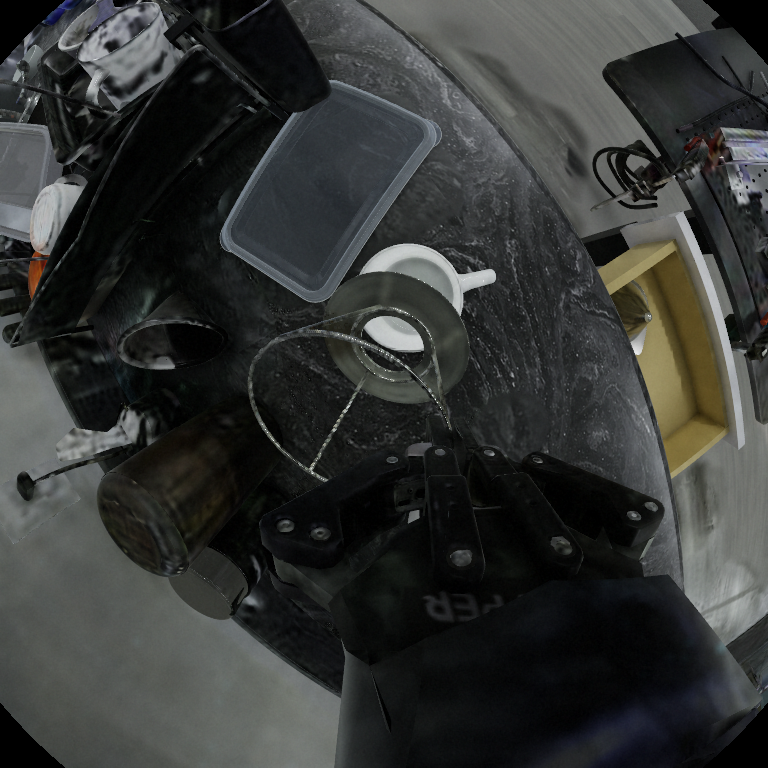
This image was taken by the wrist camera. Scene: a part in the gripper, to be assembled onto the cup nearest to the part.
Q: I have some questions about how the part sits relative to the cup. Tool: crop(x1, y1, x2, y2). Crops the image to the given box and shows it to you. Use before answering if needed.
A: crop(210, 140, 560, 490)
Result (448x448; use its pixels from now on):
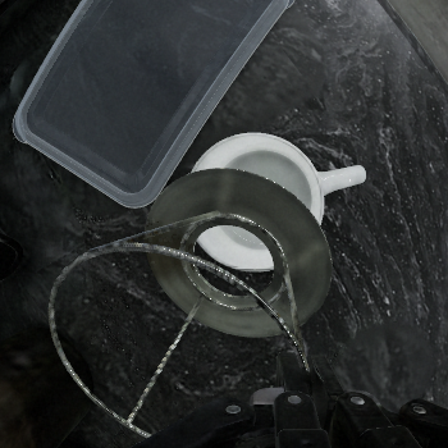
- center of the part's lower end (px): [233, 261]
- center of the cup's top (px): [253, 202]
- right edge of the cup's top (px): [325, 204]
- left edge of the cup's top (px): [183, 202]
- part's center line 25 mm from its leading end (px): [216, 289]
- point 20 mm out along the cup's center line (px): [250, 203]
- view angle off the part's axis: 37°
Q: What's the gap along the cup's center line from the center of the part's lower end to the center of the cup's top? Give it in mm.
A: Hard to tell when looking along the axis: roughly 13 to 38 mm. A side view would help.
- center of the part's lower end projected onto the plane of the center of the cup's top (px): [239, 253]
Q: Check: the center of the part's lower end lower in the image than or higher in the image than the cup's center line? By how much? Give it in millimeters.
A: 28.9 mm lower
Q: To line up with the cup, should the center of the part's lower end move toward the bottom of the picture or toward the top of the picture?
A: up
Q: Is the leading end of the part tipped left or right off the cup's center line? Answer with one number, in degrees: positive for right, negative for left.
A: 12
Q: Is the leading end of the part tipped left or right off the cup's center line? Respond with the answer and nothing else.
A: right
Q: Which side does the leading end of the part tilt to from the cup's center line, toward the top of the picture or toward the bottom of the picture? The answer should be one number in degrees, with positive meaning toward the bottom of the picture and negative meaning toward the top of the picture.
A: -22
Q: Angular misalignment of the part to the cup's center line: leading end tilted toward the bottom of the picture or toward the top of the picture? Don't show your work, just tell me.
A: up
